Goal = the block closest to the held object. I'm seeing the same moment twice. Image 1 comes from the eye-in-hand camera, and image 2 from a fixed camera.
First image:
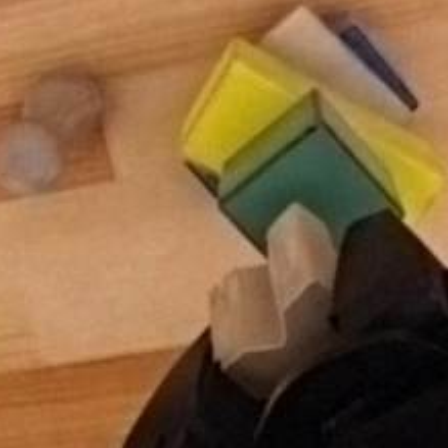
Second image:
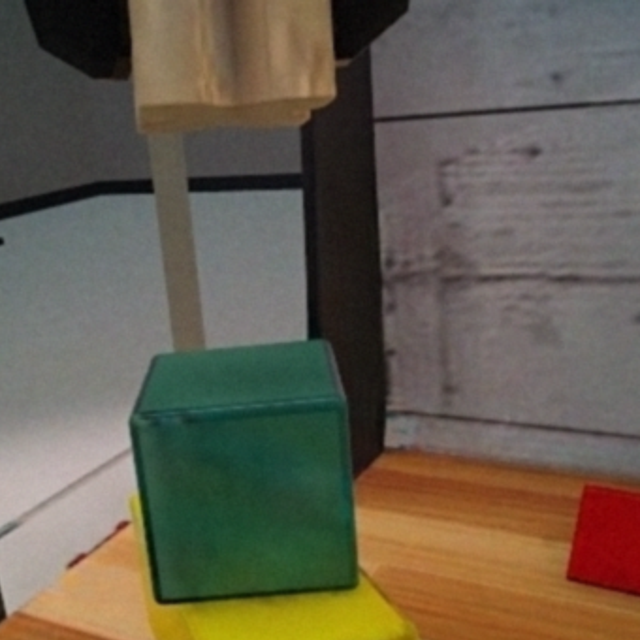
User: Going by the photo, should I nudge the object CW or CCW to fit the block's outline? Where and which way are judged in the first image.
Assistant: Nudge it 9° CW.
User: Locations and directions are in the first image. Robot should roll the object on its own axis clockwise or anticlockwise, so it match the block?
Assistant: clockwise
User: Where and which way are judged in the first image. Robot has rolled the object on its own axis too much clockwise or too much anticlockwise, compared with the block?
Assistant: anticlockwise
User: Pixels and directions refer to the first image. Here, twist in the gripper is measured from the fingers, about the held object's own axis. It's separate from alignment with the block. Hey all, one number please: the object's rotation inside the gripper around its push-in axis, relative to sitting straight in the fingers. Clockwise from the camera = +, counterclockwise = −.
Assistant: -9°
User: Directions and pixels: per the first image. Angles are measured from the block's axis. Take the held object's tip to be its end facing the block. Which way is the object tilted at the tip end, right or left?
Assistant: Left
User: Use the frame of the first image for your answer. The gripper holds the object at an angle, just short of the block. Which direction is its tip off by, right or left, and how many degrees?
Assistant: Left, 5 degrees
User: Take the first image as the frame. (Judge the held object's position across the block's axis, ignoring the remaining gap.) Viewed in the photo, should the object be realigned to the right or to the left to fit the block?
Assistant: Right
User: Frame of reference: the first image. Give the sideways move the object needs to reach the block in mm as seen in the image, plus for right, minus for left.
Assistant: +3.5 mm
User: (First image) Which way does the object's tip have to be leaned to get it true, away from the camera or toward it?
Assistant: Away
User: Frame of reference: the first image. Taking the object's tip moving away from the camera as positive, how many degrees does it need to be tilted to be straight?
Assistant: 9°
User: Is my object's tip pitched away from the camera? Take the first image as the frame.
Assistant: No.
